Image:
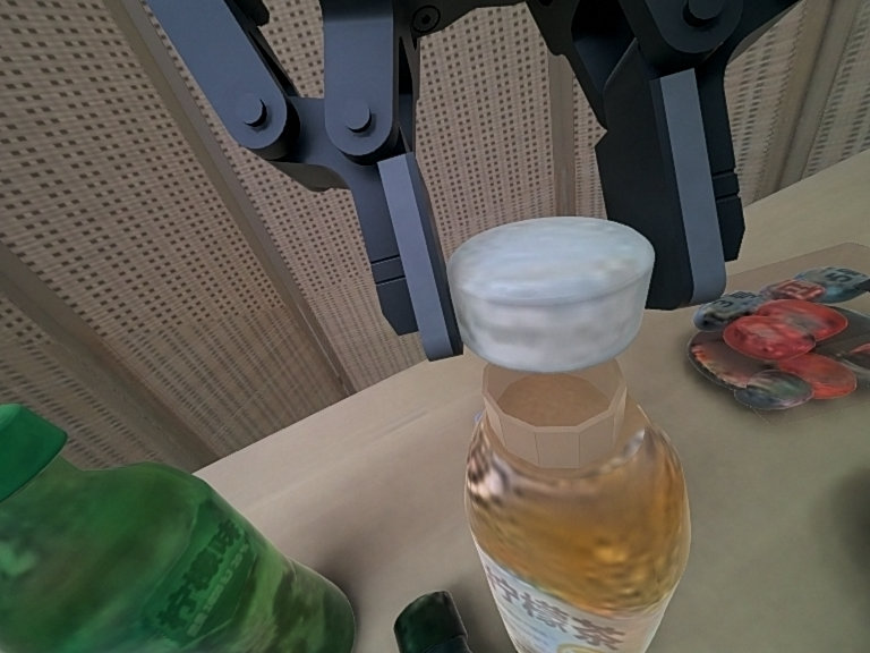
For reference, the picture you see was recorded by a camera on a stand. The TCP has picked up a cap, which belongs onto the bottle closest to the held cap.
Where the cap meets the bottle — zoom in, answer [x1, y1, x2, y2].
[430, 240, 700, 510]
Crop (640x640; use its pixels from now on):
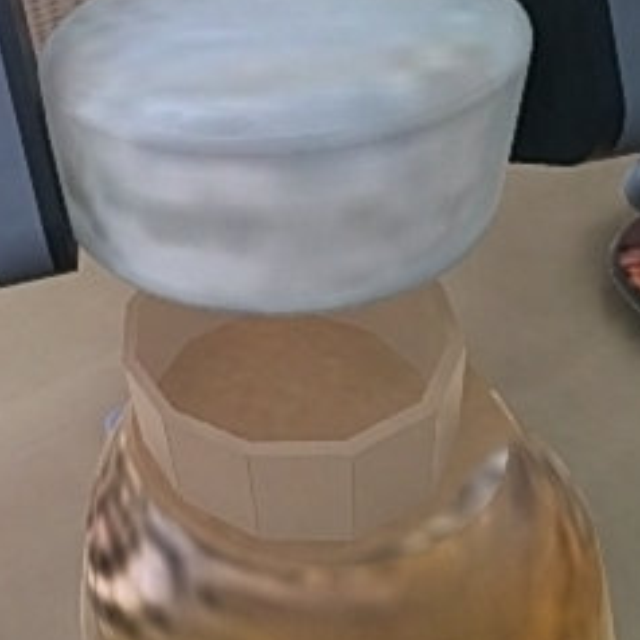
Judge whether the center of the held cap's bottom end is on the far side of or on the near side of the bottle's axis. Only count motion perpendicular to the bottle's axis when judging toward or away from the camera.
Far side
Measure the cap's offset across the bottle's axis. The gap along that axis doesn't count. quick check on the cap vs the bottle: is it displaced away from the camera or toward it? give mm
away from the camera, 3.6 mm
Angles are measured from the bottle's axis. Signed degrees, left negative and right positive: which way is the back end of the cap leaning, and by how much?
+5°
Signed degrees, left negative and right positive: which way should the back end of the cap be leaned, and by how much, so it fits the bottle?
-5°
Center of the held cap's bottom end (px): [261, 180]
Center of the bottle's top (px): [278, 320]
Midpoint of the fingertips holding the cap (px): [278, 144]
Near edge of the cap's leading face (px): [276, 322]
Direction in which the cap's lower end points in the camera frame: [0.19, 0.81, 0.55]
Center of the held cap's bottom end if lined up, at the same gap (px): [265, 202]
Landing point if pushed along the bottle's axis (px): [273, 296]
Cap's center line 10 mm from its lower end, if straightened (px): [250, 89]
